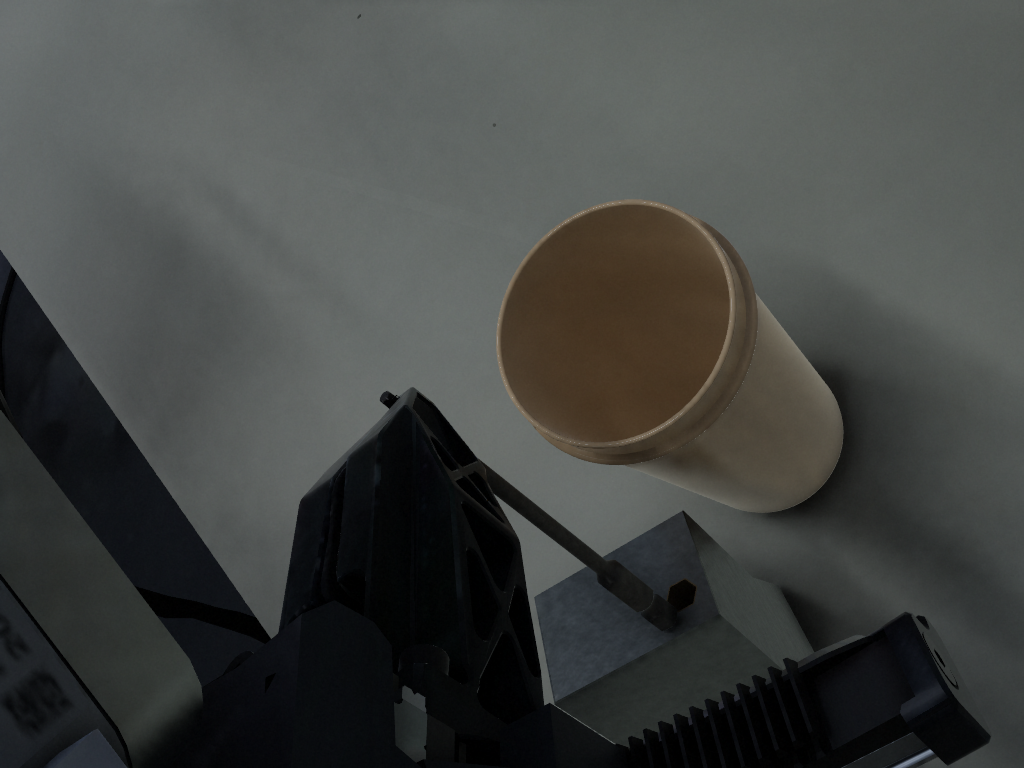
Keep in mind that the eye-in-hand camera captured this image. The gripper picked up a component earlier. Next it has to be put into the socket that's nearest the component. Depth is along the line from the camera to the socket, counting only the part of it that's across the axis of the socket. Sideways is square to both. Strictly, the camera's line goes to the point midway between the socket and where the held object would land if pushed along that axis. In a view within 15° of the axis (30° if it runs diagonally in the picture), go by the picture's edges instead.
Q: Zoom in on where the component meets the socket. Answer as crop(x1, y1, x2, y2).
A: crop(570, 570, 710, 710)
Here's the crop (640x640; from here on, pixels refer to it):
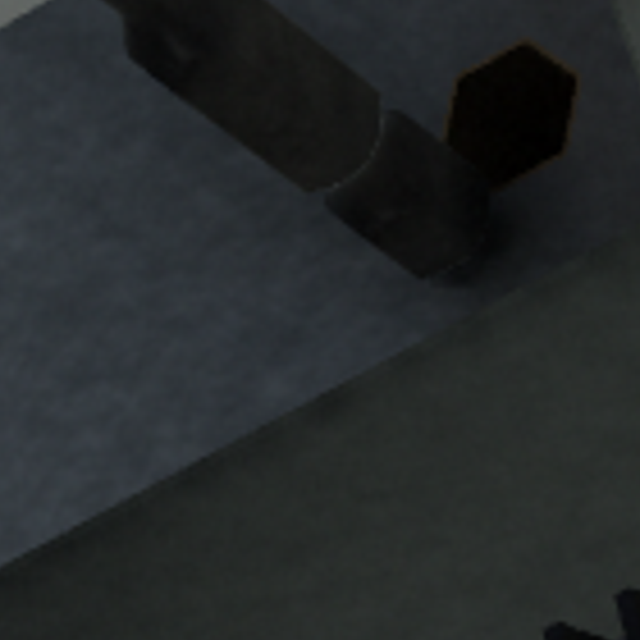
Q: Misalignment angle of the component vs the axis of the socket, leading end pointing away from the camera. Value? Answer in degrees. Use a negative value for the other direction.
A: 2
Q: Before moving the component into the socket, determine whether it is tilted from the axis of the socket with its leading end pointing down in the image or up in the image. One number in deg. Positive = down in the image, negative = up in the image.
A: -1
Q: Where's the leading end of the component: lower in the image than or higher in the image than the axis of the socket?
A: lower
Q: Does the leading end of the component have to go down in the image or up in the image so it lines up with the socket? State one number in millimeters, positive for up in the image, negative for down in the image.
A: 7
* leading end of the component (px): (443, 221)
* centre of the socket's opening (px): (510, 113)
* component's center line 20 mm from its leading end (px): (239, 61)
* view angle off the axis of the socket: 40°
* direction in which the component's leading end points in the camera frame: [0.59, 0.53, 0.60]
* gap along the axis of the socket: 1 mm
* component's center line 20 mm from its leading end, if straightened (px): (236, 51)
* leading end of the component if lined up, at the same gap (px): (501, 106)
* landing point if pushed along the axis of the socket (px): (451, 228)
